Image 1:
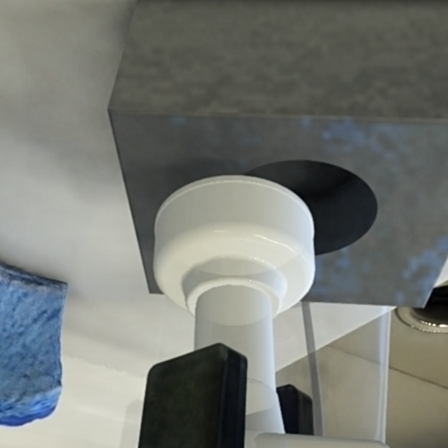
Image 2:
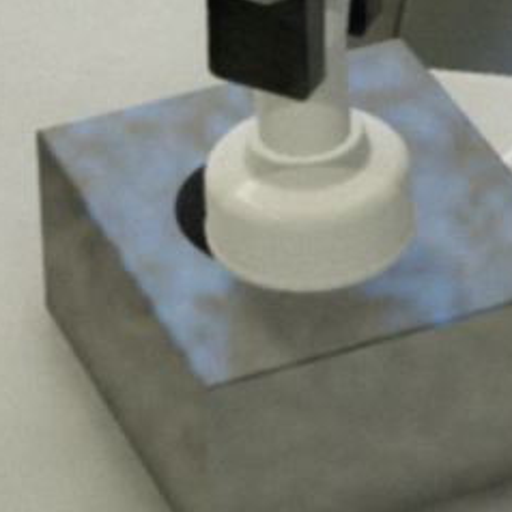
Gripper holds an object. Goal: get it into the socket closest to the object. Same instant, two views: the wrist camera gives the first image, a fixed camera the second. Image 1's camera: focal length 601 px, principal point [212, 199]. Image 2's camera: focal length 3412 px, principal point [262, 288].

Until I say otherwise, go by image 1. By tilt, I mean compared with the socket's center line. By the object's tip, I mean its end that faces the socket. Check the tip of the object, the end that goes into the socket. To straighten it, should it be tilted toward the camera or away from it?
Toward the camera

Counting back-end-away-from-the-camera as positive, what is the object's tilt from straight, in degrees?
-3.1 degrees
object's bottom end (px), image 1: [233, 229]
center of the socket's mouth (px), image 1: [296, 213]
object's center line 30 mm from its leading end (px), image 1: [232, 329]
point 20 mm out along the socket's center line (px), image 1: [297, 276]
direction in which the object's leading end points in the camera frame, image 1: [0.03, -0.74, 0.67]
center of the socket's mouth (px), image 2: [279, 207]
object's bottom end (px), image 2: [311, 227]
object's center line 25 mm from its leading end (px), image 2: [303, 123]
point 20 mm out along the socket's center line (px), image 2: [280, 127]
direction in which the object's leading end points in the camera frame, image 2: [0.07, 0.79, 0.61]
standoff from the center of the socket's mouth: 0.7 cm
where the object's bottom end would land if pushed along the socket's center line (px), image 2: [311, 254]
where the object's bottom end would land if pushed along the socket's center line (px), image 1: [235, 209]

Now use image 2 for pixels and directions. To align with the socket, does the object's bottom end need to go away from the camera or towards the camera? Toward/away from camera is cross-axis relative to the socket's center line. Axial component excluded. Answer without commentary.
away

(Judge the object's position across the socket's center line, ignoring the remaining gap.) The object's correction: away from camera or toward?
Away from the camera.
